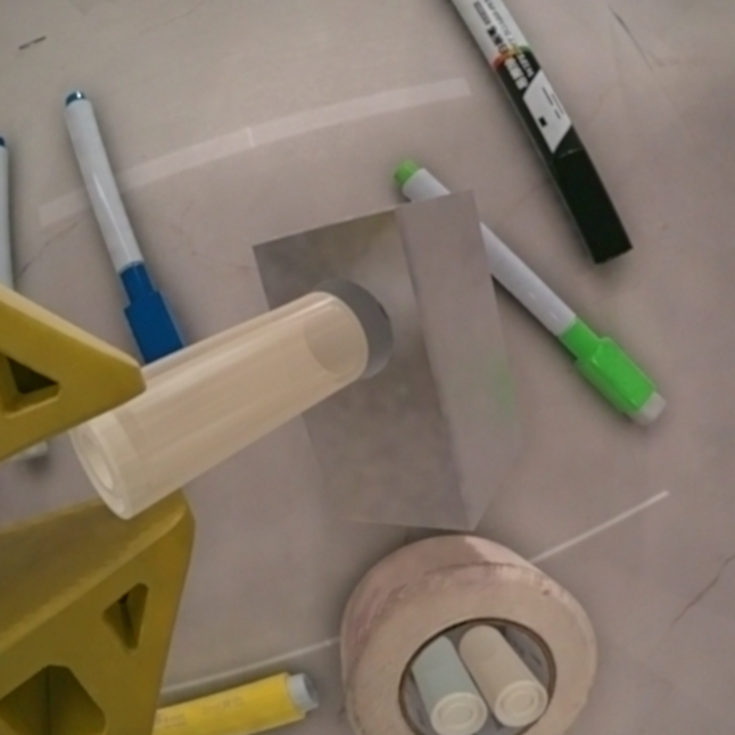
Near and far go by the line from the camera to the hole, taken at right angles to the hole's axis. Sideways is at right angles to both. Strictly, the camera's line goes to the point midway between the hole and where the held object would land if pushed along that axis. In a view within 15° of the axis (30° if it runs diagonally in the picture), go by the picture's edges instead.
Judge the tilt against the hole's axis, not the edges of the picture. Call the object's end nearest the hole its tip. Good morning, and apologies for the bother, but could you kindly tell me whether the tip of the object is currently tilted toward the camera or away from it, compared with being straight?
Toward
